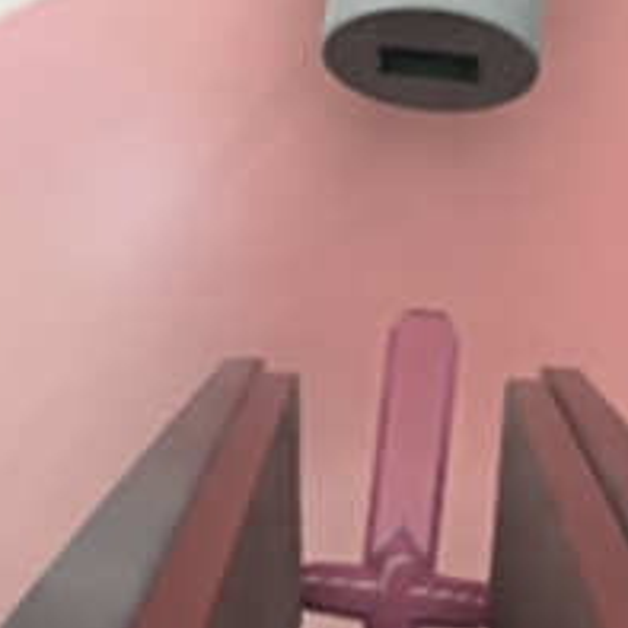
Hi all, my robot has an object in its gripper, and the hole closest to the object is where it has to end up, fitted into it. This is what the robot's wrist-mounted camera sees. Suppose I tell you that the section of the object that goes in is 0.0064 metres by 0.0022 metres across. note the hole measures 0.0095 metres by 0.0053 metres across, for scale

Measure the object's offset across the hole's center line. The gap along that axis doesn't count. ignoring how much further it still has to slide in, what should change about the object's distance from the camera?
make it closer
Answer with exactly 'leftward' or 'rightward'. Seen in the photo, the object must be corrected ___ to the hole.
leftward
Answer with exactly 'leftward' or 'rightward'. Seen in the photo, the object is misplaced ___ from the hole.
rightward
